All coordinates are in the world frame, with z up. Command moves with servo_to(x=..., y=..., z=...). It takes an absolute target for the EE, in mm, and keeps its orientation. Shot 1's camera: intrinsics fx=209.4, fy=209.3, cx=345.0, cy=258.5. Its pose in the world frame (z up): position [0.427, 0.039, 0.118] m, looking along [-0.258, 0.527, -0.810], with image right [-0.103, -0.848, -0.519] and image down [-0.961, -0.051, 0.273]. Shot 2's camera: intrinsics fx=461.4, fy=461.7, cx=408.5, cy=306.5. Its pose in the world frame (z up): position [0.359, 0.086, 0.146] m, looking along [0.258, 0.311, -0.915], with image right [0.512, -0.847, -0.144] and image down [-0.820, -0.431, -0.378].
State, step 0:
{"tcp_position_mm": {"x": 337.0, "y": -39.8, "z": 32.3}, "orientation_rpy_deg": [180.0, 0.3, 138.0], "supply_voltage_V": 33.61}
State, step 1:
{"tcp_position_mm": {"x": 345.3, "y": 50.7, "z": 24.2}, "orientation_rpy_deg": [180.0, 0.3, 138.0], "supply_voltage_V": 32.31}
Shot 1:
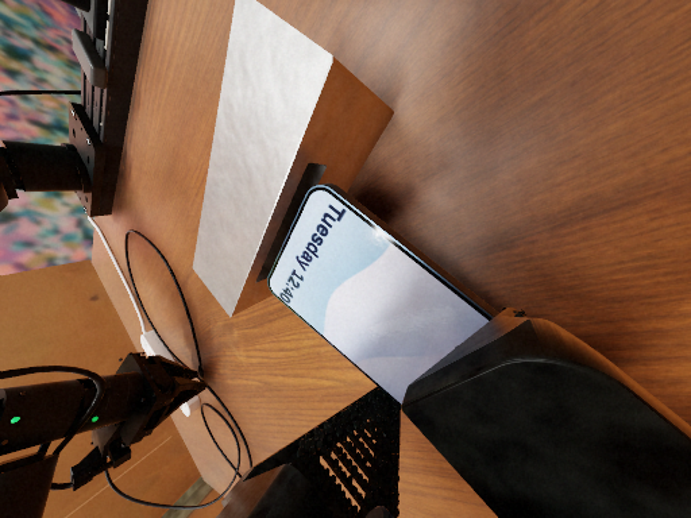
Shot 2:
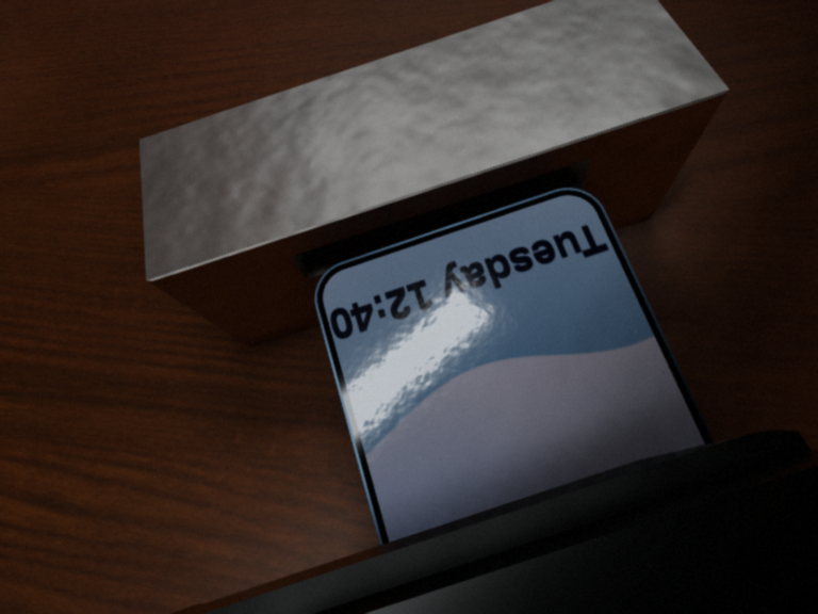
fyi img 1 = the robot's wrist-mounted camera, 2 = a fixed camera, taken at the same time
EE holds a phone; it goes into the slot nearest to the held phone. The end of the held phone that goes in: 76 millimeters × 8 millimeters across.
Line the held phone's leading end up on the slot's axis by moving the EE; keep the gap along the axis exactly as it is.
servo_to(x=345.0, y=51.0, z=22.1)
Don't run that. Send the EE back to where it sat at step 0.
servo_to(x=337.0, y=-39.8, z=32.3)
